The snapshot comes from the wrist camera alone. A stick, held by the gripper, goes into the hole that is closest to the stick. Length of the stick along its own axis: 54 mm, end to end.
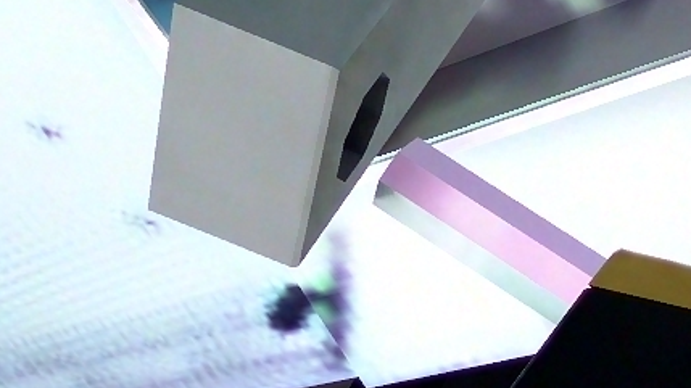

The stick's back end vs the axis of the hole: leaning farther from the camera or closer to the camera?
Closer
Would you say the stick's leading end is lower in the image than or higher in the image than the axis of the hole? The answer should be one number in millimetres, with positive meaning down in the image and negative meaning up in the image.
2.7
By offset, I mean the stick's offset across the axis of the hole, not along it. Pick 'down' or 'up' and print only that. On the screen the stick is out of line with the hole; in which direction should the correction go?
up
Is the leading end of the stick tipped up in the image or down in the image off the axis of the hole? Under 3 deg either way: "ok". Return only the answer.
Up
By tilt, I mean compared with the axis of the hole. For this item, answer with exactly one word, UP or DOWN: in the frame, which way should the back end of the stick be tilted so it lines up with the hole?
UP
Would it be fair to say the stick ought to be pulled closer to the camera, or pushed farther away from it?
pulled
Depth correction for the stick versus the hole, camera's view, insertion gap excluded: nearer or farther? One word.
nearer
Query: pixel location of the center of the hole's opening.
(363,127)
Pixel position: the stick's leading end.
(399,173)
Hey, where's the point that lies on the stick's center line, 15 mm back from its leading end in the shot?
(531,259)
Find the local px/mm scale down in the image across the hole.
11.1
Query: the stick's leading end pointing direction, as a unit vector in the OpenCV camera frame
[-0.84, -0.52, 0.18]
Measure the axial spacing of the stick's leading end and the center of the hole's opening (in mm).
4.0
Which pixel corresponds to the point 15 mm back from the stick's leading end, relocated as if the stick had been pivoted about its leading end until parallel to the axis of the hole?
(550,234)
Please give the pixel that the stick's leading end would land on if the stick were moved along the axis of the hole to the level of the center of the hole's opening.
(360,157)
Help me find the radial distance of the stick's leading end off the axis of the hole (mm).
4.6
